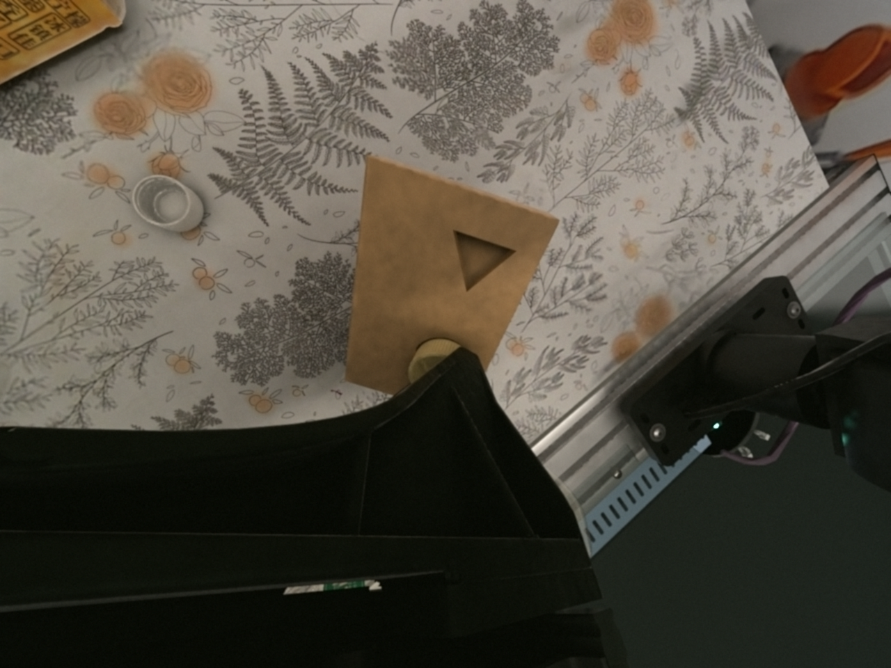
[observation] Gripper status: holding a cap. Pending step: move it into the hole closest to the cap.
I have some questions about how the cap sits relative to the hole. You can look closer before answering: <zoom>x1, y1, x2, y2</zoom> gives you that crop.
<zoom>370, 280, 510, 420</zoom>
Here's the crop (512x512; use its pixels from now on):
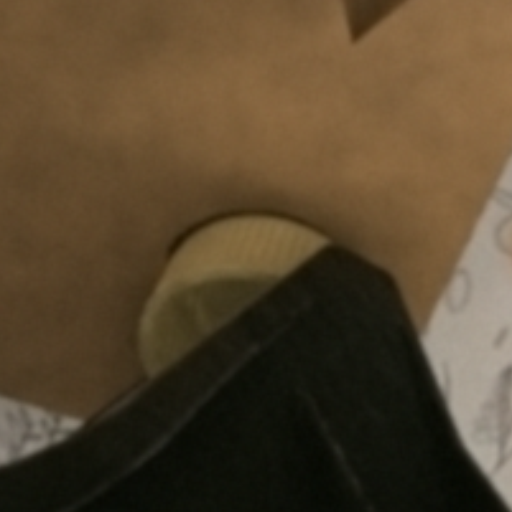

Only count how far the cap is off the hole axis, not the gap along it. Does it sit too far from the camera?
No.
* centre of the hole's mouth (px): (260, 300)
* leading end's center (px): (268, 297)
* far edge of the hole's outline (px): (243, 377)
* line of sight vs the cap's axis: 40°
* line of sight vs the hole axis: 39°
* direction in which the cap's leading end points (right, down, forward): [0.18, -0.54, 0.82]
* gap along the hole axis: 4.0 mm
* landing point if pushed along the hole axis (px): (272, 280)
